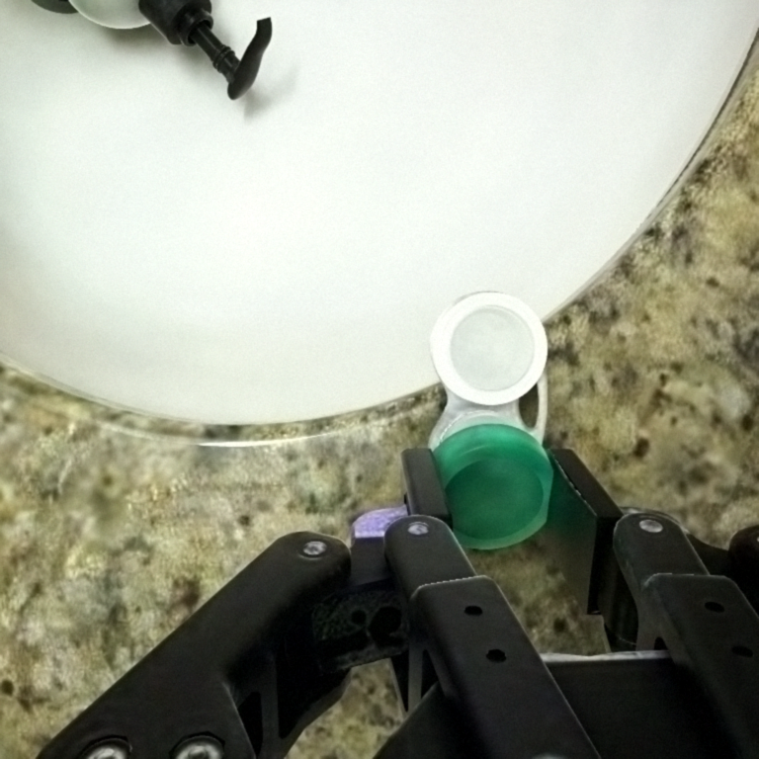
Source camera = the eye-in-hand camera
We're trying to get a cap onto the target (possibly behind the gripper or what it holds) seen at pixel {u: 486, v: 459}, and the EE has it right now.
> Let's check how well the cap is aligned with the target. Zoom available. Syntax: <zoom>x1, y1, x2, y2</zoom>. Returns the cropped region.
<zoom>350, 300, 620, 570</zoom>
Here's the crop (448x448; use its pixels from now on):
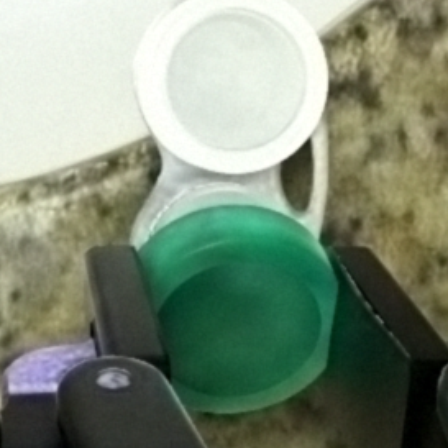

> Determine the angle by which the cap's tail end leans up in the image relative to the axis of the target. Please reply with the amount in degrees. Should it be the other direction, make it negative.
-28

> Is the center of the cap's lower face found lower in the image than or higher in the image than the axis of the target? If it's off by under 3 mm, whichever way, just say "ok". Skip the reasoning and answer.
ok

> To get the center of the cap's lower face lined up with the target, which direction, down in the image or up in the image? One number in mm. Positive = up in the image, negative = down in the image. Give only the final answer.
1.0

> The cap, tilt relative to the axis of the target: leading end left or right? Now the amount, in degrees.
left, 1 degree
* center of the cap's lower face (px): (225, 292)
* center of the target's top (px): (226, 264)
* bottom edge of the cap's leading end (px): (216, 375)
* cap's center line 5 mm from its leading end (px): (231, 313)
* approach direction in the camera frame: [-0.03, -0.01, 1.00]

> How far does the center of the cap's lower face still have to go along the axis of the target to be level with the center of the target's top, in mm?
Can't tell exactly from nearly end-on: roughly 10 to 31 mm. A side view would settle it.
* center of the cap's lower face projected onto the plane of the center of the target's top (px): (200, 270)
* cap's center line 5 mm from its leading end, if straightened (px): (231, 298)
